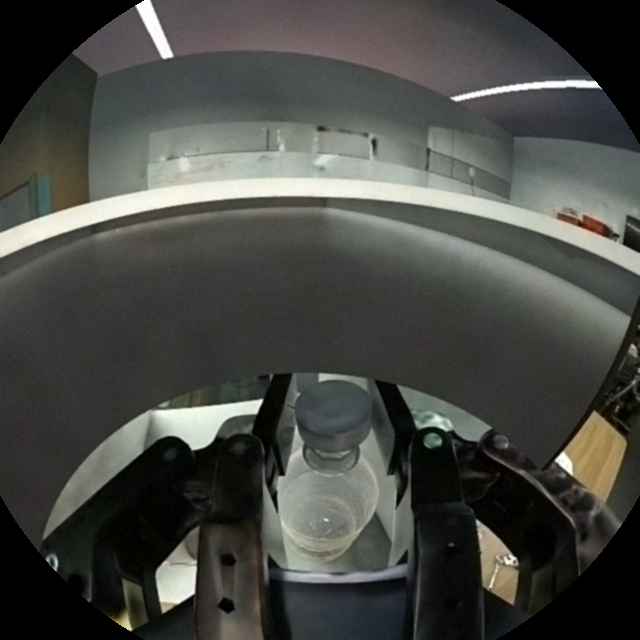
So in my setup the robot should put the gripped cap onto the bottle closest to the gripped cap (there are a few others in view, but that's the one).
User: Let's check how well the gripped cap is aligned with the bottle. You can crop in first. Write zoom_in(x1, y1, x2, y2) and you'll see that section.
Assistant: zoom_in(260, 370, 390, 500)
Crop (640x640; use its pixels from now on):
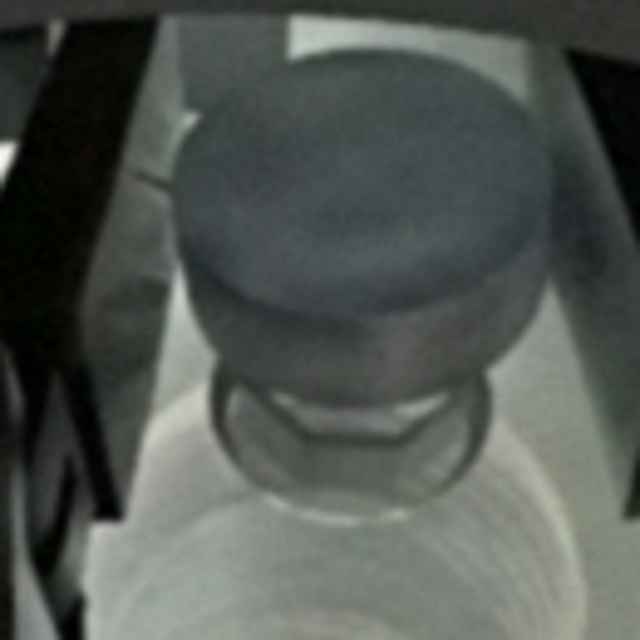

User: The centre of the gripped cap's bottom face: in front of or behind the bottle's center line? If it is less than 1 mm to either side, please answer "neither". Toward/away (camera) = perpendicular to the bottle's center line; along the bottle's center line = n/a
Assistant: In front

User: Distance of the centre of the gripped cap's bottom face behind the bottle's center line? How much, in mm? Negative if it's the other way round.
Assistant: -5.3

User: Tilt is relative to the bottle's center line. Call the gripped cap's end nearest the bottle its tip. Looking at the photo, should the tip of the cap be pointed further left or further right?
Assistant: It should be pointed further left.

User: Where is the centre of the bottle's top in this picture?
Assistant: [356, 351]

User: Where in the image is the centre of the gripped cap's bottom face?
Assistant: [365, 264]

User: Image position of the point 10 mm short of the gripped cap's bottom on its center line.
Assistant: [360, 176]

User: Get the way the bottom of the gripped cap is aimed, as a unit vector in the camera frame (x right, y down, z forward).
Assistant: [0.08, 0.90, 0.44]

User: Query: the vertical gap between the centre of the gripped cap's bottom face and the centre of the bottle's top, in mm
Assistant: 19.6

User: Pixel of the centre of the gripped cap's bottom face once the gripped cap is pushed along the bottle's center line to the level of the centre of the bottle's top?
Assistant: [350, 398]

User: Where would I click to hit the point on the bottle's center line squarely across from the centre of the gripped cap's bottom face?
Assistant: [372, 214]

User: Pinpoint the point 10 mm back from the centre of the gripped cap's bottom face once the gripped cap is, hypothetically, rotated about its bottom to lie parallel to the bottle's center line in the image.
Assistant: [375, 178]
